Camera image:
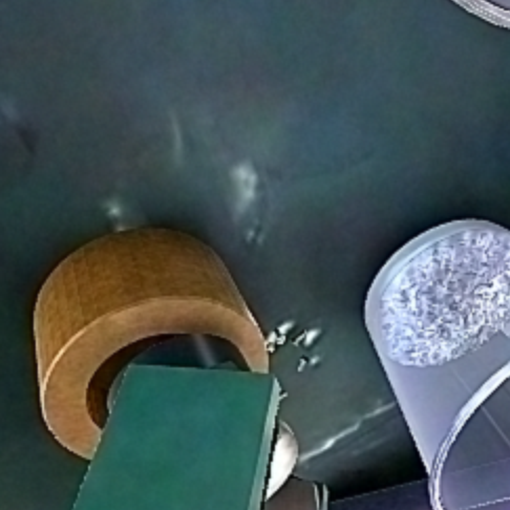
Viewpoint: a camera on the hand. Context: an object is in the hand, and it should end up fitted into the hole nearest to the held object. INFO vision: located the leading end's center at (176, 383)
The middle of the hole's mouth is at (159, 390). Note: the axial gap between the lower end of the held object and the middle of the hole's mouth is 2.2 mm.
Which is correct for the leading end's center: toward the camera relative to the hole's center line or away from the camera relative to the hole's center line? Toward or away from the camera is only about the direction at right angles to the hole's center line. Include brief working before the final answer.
Leading end at (176, 383), hole at (159, 390)
Gap along the axis ≈ 2.2 mm
Pushed straight in, it lands at (173, 374)
Its miss has a component of 9.8 px toward the camera
Scale that way ≈ 3.48 px/mm
Offset = 9.8 / 3.48 = 2.8 mm
Answer: toward
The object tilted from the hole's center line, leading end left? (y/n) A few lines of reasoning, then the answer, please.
Leading end at (176, 383)
10 mm back along its center line: (194, 424)
If it were straight, that would be at (190, 423)
The difference has a component of 3.3 px right
At about 5.51 px/mm, that's 3.3 / 5.51 = 0.6 mm
Its rear end leans asin(0.6 / 10) = 3° that way, so its leading end points left
Answer: yes
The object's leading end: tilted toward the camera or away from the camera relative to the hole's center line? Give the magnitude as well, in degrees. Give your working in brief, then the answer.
If it were straight, the object would be seen about 48° from end-on
It's seen about 53° from end-on
Its rear end leans 53 - 48 = 5° away from the camera, so its leading end points toward the camera
Answer: toward, 5 degrees
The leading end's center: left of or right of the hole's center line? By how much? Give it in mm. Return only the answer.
right, 3.6 mm
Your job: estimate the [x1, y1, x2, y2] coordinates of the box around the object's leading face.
[106, 330, 242, 430]
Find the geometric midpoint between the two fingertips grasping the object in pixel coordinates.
(234, 437)
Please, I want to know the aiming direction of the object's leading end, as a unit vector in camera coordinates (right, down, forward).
[-0.29, -0.57, 0.77]
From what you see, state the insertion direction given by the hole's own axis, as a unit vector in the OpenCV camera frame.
[-0.22, -0.52, 0.83]
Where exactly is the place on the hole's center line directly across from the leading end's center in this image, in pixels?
(162, 398)
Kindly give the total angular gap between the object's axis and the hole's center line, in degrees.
6 degrees
